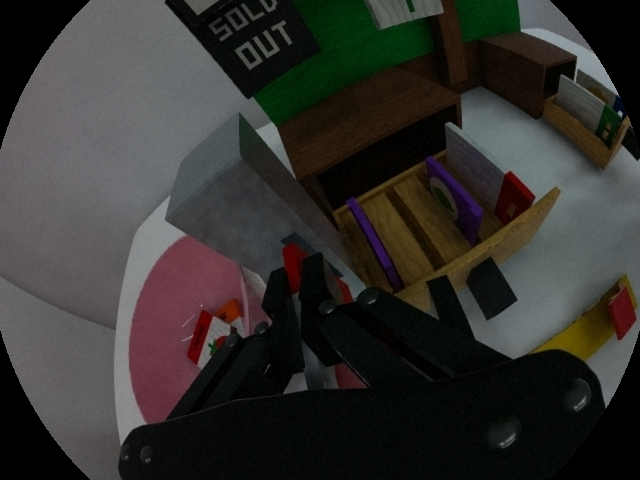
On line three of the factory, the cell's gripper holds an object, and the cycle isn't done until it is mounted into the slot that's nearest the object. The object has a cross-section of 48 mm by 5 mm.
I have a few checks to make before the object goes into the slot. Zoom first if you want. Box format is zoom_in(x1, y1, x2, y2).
zoom_in(210, 190, 440, 420)
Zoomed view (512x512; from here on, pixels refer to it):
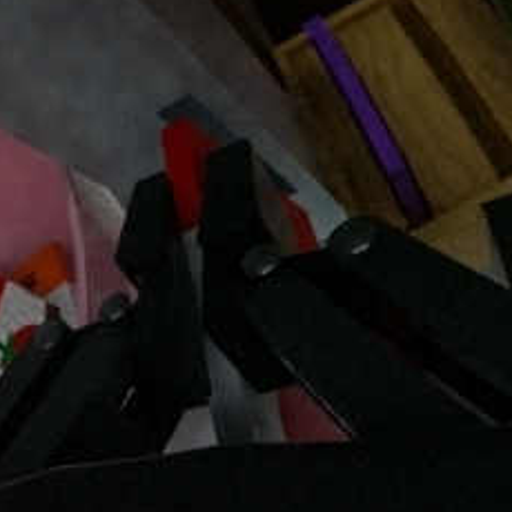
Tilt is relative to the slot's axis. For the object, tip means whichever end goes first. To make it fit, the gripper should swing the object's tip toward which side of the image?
Left
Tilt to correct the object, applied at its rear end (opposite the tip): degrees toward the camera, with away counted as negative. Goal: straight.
-2°
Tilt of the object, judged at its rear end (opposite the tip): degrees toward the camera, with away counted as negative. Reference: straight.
2°
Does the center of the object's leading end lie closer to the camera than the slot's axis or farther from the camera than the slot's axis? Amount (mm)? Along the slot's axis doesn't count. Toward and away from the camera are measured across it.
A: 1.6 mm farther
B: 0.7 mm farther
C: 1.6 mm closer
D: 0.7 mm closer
C
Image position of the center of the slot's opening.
(240,160)
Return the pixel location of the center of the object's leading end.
(247,178)
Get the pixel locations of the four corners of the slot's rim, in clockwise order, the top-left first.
(155,113), (189,92), (299,191), (274,204)
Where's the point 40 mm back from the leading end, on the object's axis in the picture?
(302,385)
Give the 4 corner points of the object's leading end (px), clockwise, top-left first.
(159,129), (184,115), (308,212), (289,220)
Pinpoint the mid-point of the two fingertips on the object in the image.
(214,194)
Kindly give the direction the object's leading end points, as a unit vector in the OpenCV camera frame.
[-0.22, -0.75, 0.62]
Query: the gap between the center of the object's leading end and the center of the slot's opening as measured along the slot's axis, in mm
5.4 mm
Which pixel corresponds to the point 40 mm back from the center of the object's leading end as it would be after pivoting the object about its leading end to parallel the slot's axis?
(320,380)
